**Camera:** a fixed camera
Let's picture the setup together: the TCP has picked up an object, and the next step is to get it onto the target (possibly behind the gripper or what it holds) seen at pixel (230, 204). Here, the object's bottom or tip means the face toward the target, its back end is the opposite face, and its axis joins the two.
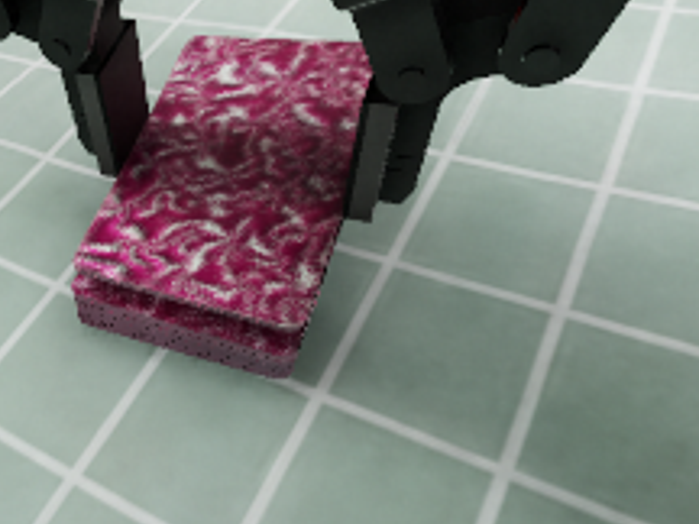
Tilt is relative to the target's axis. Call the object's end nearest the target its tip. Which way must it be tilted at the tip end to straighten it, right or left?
left
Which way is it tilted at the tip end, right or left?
right
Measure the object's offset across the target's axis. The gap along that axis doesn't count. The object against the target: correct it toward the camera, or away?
toward the camera
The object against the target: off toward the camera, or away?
away
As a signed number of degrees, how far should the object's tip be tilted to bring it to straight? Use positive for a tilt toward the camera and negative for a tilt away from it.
+9°
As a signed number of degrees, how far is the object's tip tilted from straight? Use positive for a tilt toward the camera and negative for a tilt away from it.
-9°
